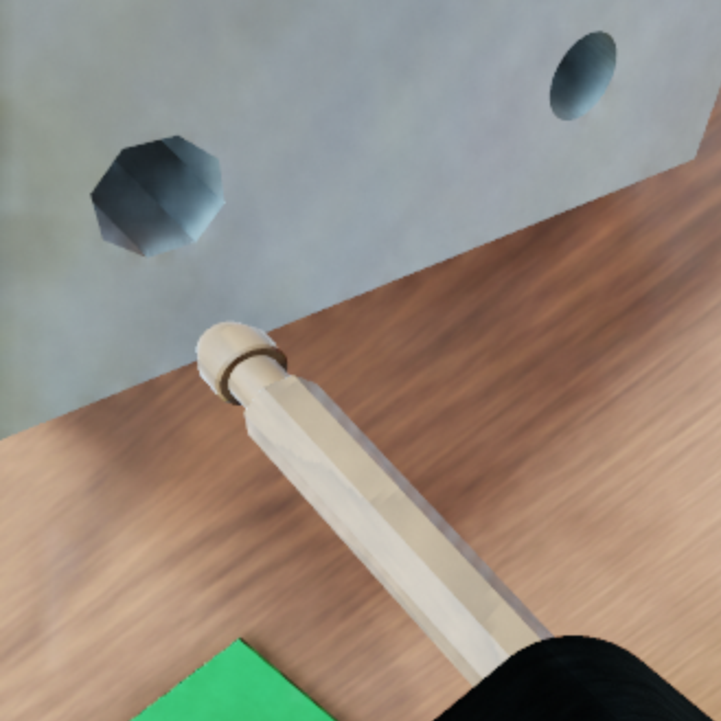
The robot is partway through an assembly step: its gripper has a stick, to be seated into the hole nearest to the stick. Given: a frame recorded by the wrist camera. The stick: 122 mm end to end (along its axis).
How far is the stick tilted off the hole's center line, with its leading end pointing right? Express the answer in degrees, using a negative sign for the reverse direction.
+1

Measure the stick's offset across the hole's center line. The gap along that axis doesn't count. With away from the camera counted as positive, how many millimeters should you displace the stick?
-2.9 mm

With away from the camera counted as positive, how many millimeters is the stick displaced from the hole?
2.9 mm

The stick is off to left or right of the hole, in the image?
Left

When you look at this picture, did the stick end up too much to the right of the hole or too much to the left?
left

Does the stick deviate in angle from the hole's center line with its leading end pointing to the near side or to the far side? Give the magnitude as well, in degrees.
6 degrees to the far side

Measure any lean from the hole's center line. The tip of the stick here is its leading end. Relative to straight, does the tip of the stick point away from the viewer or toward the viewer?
away
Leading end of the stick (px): (222,342)
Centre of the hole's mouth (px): (161,198)
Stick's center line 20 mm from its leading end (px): (331,462)
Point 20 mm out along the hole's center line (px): (279,317)
